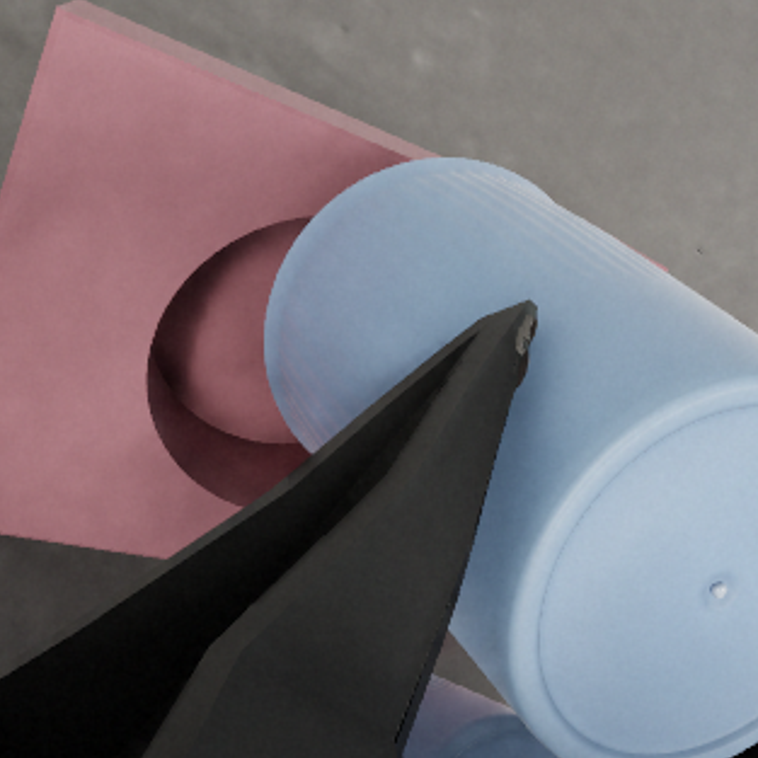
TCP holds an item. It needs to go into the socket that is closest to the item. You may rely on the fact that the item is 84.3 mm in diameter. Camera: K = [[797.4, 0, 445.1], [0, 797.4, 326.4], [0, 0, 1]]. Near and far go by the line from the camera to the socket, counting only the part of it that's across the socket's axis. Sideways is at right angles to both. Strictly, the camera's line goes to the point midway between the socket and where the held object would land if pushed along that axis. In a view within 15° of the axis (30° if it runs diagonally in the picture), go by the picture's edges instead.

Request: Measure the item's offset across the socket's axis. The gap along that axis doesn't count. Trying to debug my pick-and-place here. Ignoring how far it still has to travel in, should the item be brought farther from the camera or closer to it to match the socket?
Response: Farther
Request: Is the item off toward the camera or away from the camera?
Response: toward the camera
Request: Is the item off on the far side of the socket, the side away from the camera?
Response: No
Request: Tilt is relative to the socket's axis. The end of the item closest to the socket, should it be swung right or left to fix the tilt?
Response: It should be swung right.
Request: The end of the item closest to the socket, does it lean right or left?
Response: It leans left.
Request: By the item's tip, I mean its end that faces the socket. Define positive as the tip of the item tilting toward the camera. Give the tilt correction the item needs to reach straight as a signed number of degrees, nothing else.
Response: 5
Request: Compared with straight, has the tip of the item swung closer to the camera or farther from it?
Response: farther
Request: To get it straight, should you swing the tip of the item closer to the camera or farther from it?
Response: closer
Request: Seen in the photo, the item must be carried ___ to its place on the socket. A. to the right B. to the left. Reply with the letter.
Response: B
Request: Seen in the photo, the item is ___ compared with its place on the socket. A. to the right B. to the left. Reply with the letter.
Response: A
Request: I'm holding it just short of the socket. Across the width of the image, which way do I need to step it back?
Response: To the left.
